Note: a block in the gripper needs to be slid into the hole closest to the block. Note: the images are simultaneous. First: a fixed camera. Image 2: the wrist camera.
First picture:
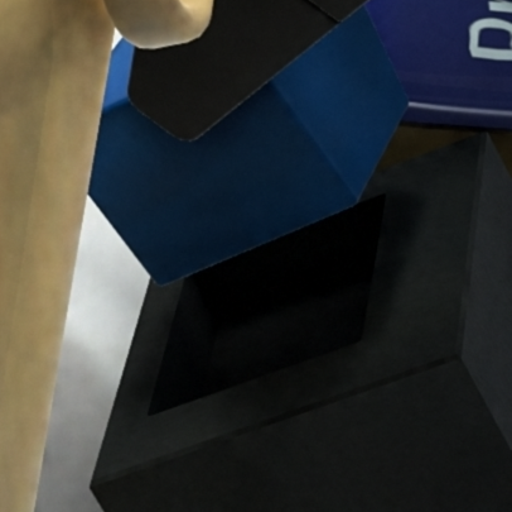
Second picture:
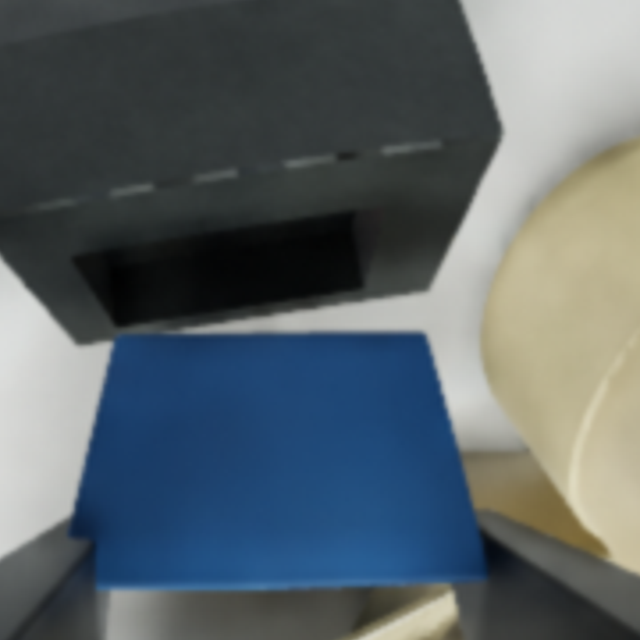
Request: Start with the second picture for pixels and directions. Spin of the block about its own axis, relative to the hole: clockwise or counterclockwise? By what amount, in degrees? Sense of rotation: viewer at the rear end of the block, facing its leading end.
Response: 4 deg clockwise
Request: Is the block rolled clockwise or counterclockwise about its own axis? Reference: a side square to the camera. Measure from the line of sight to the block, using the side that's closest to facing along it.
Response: clockwise
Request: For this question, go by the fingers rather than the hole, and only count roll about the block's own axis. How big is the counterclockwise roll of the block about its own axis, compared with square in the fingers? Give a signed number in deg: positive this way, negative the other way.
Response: 0
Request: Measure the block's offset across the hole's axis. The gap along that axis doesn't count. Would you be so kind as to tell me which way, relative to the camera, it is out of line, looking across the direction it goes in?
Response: Toward the camera
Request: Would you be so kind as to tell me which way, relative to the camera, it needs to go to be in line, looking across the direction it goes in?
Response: Away from the camera
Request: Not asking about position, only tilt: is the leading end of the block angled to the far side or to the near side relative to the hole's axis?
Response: near side
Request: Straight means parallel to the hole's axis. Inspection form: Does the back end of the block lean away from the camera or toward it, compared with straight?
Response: The back end leans 4° away from the camera.
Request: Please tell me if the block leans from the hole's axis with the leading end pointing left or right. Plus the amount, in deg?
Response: 8 deg right
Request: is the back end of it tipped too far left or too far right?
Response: left
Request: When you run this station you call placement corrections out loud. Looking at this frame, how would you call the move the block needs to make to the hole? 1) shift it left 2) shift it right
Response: 1
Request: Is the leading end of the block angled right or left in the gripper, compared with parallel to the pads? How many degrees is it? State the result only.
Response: 1 deg left
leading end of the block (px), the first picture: x=287, y=195
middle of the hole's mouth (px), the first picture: x=269, y=301
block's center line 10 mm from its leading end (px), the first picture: x=253, y=136
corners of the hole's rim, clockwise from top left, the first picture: x=187, y=266, x=386, y=192, x=361, y=340, x=146, y=417
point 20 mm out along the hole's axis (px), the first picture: x=208, y=193
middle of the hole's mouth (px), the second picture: x=234, y=273
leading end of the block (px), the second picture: x=263, y=357
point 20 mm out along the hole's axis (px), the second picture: x=255, y=404
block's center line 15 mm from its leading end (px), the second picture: x=265, y=472
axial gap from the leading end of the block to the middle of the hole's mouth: 0.016 m
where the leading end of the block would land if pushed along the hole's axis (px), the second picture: x=244, y=244
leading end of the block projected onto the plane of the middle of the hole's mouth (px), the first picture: x=336, y=284
